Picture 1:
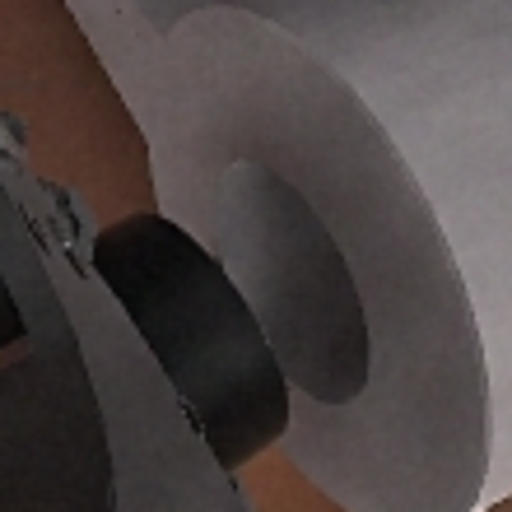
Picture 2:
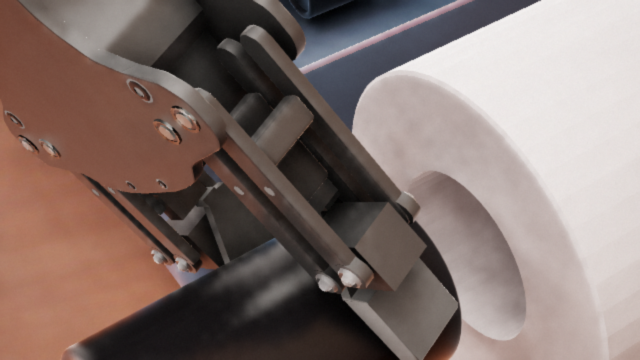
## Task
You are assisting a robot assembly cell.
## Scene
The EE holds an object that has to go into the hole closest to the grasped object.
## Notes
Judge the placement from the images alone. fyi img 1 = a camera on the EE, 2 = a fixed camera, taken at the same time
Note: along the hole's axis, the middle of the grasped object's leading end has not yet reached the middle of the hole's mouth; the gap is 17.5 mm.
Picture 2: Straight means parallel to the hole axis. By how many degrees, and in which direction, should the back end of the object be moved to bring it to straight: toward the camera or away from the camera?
7°, away from the camera

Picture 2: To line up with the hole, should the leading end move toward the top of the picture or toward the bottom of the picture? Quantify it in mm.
Down, 2.9 mm
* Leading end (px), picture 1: (201, 326)
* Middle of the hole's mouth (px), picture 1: (285, 286)
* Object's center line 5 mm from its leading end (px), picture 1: (176, 343)
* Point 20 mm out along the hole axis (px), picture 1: (182, 335)
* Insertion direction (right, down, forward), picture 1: [0.87, -0.41, 0.29]
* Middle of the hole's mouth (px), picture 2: (463, 256)
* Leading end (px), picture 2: (397, 278)
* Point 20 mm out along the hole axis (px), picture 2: (394, 294)
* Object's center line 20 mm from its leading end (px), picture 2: (328, 317)
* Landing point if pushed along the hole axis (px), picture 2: (457, 245)
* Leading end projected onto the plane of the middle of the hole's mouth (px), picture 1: (292, 283)
